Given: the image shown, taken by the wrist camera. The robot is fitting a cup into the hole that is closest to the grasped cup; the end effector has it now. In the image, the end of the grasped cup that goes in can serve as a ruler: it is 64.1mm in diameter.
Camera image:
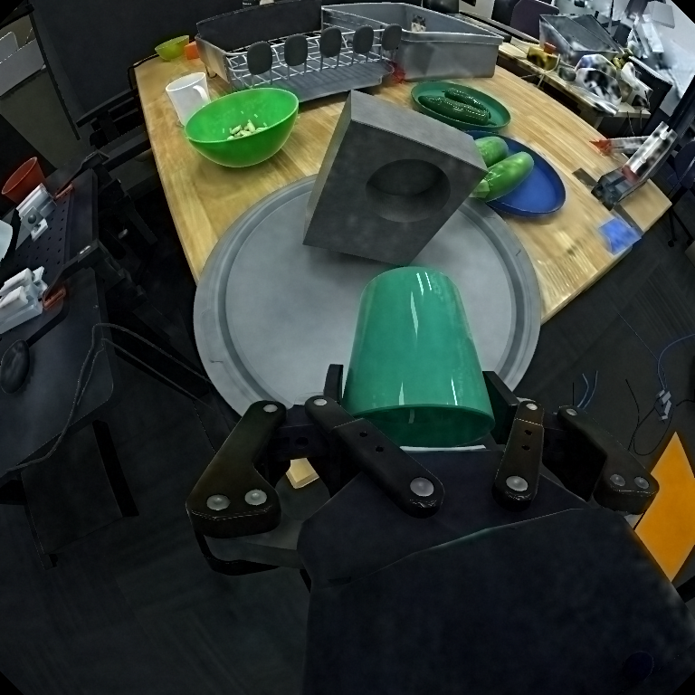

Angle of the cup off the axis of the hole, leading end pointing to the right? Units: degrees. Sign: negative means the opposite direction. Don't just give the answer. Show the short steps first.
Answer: Leading end at (411, 296)
50 mm back along its center line: (414, 374)
If it were straight, that would be at (417, 378)
The difference has a component of 3.0 px to the left
At about 1.91 px/mm, that's 3.0 / 1.91 = 1.6 mm
Its tail end leans asin(1.6 / 50) = 2° that way, so its leading end points to the right
=> 2

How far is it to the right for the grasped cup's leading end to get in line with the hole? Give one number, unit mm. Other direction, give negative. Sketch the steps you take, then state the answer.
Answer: Leading end at (411, 296), hole at (408, 193)
Gap along the axis ≈ 94.1 mm
Pushed straight in, it lands at (398, 190)
Its miss has a component of 9.6 px to the left
Scale that way ≈ 1.32 px/mm
Offset = 9.6 / 1.32 = 7.3 mm
=> 7.3

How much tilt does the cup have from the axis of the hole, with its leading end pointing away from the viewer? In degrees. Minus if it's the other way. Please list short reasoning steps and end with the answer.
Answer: Leading end at (411, 296)
50 mm back along its center line: (414, 374)
If it were straight, that would be at (417, 378)
The difference has a component of 3.9 px toward the viewer
At about 0.54 px/mm, that's 3.9 / 0.54 = 7.2 mm
Its tail end leans asin(7.2 / 50) = 8° that way, so its leading end points away from the viewer
=> 8
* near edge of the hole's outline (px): (402, 159)
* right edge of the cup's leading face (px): (457, 293)
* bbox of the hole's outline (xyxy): [365, 159, 450, 222]
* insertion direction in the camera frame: [0.00, -0.93, 0.37]
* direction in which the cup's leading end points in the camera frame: [0.07, -0.87, 0.49]
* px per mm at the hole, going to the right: 1.3
